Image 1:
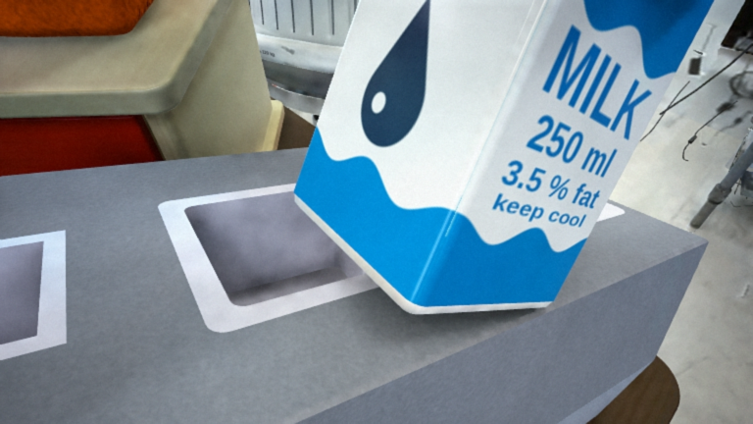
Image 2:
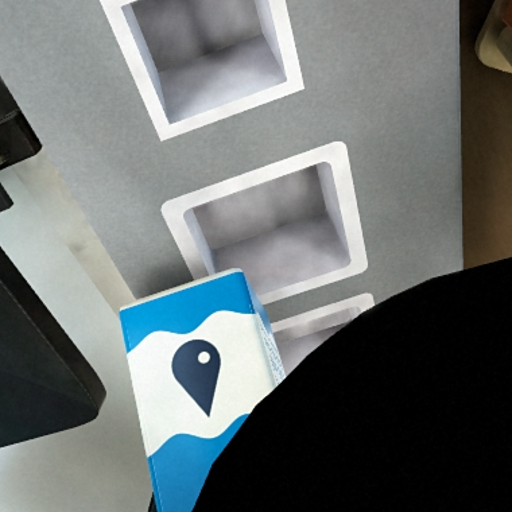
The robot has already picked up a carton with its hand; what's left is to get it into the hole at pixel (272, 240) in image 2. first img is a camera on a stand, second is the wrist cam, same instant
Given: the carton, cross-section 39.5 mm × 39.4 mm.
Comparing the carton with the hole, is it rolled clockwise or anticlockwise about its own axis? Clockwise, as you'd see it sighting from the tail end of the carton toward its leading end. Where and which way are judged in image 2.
Anticlockwise

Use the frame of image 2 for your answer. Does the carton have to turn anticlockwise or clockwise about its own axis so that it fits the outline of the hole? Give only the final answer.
Clockwise

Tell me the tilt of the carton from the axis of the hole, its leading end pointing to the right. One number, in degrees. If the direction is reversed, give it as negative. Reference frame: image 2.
-1

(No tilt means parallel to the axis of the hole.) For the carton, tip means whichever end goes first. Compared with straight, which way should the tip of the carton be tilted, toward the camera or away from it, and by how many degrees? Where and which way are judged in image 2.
Away from the camera, 19°

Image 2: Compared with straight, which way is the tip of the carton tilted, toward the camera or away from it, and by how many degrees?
Toward the camera, 19°

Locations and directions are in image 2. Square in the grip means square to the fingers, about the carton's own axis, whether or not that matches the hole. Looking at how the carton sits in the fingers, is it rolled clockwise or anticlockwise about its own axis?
Anticlockwise

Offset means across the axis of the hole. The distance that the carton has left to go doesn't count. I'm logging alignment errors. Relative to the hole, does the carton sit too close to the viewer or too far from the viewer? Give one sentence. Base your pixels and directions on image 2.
It sits too far from the viewer.

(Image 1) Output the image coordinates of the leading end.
(416, 257)

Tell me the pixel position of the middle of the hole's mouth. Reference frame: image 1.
(302, 229)

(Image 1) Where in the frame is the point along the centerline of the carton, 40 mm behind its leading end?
(506, 51)

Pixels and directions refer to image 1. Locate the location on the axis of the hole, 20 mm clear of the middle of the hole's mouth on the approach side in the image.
(303, 148)

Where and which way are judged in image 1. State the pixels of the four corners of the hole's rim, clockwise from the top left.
(181, 207), (341, 183), (435, 254), (234, 309)

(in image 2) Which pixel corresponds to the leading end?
(195, 305)

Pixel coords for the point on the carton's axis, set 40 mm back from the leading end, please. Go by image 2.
(225, 427)

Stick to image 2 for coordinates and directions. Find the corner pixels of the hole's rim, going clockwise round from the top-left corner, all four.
(180, 211), (330, 158), (352, 265), (224, 307)

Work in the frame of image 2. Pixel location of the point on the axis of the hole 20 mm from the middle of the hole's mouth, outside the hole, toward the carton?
(288, 285)

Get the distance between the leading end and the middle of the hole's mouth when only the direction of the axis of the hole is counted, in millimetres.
6.3 mm

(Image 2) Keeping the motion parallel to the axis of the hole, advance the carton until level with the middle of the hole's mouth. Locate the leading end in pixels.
(192, 292)

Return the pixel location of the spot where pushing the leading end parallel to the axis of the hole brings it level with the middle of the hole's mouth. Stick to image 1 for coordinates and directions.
(412, 284)
